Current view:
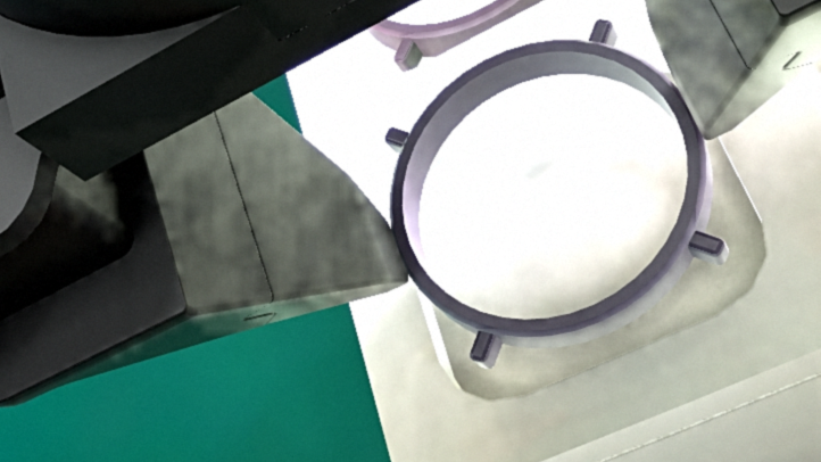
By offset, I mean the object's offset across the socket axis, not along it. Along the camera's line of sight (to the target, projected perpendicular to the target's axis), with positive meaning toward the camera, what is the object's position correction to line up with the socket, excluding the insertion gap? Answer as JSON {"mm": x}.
{"mm": -0.9}

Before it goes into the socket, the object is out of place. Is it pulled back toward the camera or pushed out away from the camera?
Pulled back

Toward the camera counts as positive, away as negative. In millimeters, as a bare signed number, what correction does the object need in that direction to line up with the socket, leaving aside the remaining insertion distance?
-0.9

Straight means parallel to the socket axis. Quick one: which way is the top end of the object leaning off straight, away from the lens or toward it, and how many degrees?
Toward the lens, 11°

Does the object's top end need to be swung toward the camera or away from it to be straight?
The top end needs to be swung away from the camera.

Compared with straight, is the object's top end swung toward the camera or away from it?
The top end is swung toward the camera.
